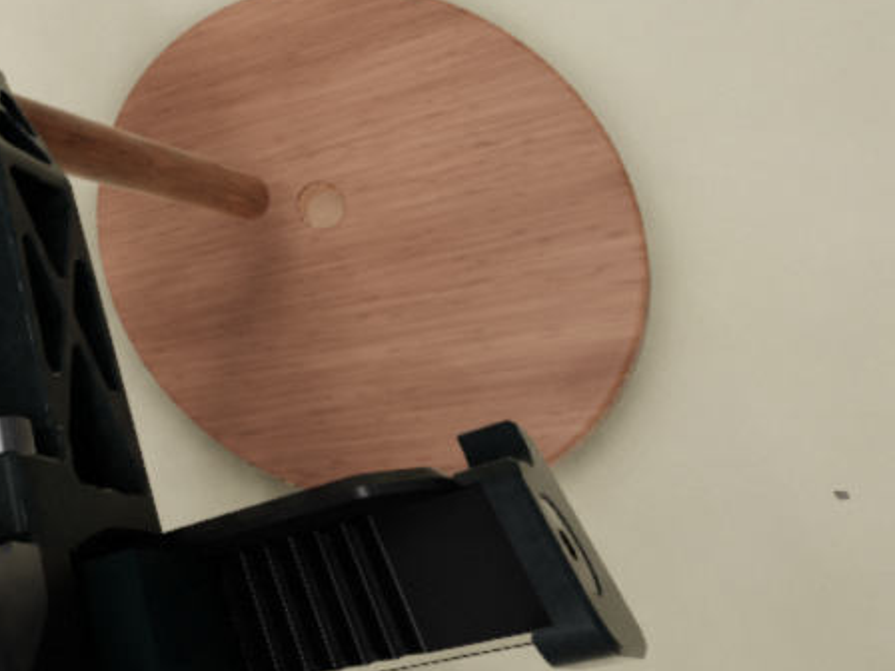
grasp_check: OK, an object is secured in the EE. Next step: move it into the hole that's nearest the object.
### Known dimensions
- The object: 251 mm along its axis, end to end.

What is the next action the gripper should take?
Tilt the object's tail end 4.5 degrees right and 6.6 degrees up in the image, pivoting on its leading end. Move the object 10.1 mm right and 4.4 mm up in the image. Then push it straight in.
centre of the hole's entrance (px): (320, 205)
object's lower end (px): (248, 196)
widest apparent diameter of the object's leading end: 48 px
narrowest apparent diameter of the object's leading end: 43 px
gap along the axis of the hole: 35.7 mm
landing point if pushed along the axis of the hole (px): (289, 226)
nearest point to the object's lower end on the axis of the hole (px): (281, 173)
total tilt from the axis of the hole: 8.0 degrees
